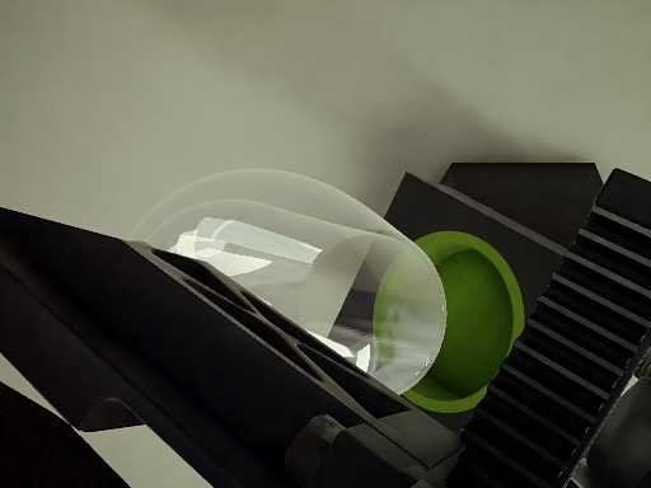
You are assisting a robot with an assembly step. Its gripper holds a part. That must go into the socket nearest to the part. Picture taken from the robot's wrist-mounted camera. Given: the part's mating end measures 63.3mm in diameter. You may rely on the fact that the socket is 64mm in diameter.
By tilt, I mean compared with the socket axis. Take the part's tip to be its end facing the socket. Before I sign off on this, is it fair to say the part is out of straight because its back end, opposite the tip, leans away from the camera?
No
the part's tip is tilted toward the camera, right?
no
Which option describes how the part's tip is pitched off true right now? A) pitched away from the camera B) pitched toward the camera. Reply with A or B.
A
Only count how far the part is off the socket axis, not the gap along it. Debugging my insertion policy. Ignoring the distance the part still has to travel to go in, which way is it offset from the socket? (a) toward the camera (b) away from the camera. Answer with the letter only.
a
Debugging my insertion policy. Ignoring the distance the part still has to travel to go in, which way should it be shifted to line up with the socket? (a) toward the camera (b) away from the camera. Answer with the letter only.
b
